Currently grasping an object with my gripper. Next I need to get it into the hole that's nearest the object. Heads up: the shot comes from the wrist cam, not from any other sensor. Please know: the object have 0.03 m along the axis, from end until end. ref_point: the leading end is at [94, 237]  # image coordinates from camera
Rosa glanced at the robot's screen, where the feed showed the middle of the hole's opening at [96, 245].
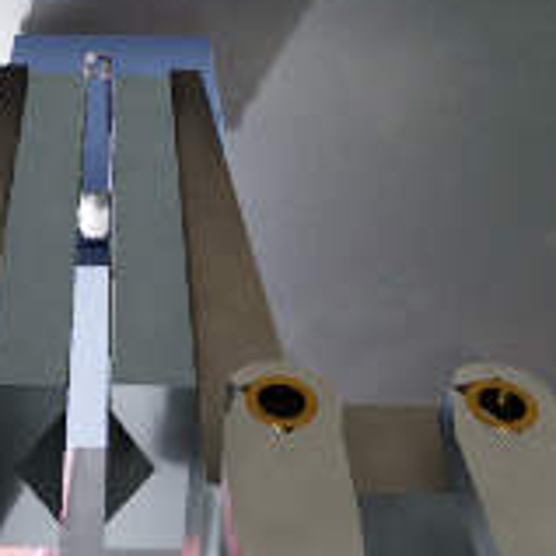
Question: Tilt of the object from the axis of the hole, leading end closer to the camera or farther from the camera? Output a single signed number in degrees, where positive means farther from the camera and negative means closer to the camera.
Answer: -2
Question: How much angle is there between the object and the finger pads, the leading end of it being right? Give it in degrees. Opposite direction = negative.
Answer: 1
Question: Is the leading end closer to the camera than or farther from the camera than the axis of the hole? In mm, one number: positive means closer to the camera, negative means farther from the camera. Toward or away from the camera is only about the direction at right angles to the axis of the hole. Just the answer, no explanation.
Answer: 1.6
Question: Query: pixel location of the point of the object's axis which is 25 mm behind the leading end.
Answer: [97, 81]
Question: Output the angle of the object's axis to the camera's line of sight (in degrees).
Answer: 56°
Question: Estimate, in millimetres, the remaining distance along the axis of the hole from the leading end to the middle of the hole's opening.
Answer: 2.5 mm
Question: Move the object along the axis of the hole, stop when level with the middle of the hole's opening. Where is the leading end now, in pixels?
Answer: [94, 251]
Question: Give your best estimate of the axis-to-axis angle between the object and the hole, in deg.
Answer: 2°
